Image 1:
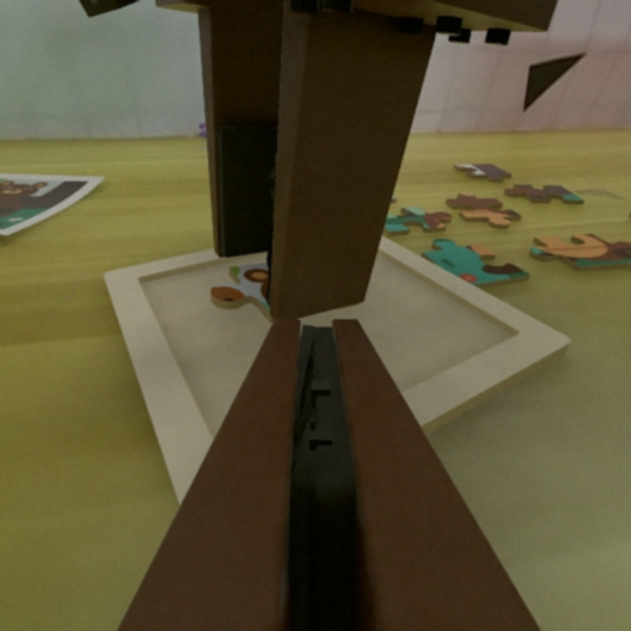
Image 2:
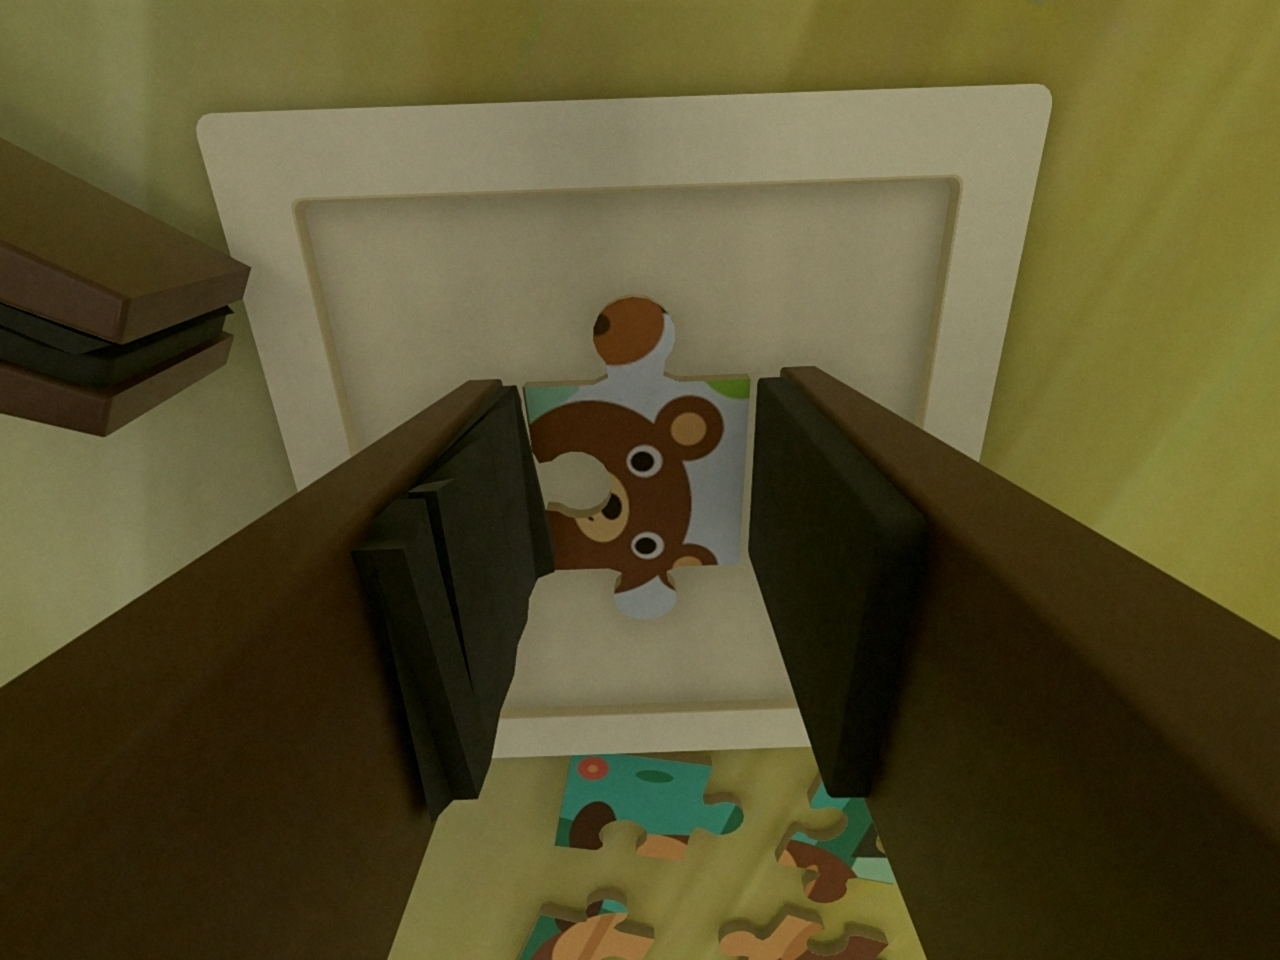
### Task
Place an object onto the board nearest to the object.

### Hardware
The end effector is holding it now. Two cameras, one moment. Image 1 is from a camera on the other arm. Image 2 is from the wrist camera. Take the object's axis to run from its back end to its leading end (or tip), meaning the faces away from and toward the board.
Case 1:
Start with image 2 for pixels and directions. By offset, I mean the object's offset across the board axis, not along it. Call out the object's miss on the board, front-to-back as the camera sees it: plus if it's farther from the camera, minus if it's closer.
-6 mm

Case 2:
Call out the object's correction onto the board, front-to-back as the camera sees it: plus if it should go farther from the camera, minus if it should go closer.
+6 mm

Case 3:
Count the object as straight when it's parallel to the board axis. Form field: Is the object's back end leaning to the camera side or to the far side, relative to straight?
The back end leans 7° to the far side.
